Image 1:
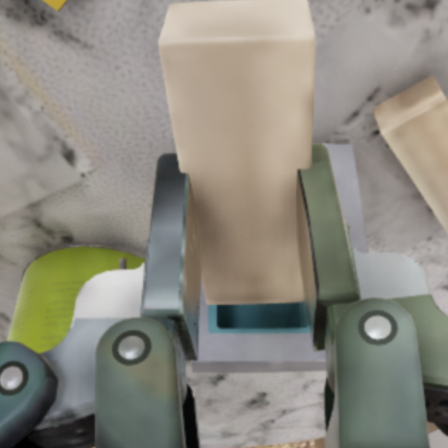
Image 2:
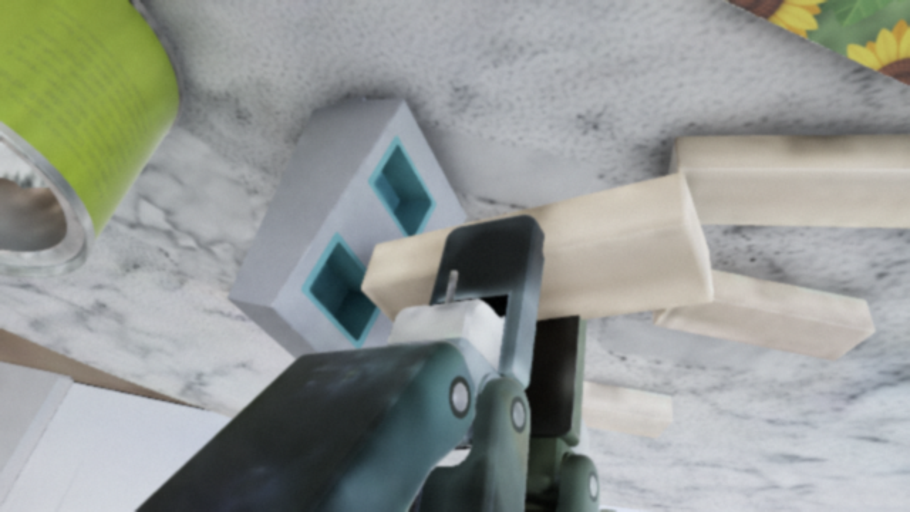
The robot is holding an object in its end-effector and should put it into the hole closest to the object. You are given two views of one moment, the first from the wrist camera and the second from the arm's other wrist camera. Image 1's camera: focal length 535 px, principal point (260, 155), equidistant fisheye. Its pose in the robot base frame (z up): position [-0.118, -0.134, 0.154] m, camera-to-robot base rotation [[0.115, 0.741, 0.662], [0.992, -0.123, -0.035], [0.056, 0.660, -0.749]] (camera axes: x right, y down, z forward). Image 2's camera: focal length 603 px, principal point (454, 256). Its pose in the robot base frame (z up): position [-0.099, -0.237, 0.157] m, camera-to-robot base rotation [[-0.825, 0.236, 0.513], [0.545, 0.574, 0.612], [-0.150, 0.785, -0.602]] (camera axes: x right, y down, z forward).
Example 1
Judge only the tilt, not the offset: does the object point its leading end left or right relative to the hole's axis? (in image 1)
Right
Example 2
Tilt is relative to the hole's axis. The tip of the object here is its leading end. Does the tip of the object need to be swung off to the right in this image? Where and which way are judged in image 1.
No.
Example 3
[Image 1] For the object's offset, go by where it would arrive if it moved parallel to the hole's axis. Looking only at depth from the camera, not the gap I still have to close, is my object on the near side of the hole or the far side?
It's on the near side.
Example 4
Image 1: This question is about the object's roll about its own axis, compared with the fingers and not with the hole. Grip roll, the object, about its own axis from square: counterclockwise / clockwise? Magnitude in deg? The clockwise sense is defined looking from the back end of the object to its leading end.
Clockwise, 2.4°
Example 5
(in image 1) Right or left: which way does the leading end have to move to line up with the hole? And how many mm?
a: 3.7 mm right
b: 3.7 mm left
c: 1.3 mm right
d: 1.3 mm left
a
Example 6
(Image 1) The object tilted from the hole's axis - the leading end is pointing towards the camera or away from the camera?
Towards
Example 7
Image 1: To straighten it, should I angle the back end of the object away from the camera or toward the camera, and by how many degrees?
Toward the camera, 11.7 degrees
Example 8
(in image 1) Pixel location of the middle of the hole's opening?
(262, 301)
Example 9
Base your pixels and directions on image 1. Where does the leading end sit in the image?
(254, 281)
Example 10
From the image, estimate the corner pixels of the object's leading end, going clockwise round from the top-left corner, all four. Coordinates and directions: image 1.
(208, 260), (300, 257), (304, 303), (206, 306)
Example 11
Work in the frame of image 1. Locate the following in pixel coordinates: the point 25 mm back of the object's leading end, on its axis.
(250, 219)
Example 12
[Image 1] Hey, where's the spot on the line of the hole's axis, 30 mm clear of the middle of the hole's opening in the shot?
(275, 263)
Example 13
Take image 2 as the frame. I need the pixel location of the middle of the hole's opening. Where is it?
(348, 293)
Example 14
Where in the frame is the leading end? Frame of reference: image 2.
(393, 295)
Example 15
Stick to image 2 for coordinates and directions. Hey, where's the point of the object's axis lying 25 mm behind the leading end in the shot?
(478, 279)
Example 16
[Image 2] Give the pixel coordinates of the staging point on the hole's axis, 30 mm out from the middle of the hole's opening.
(437, 308)
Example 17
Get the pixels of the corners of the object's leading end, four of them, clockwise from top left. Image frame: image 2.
(374, 243), (423, 299), (412, 344), (358, 289)
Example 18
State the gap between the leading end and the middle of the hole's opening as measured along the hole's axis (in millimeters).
18.4 mm
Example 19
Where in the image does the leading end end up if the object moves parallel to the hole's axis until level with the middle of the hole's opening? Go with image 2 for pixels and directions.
(340, 286)
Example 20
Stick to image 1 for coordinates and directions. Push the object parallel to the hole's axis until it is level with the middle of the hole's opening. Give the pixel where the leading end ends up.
(248, 303)
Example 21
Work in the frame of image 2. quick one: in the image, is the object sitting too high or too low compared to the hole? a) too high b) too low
a
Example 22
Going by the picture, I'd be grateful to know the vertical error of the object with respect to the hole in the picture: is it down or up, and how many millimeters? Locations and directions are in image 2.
Up, 1.5 mm
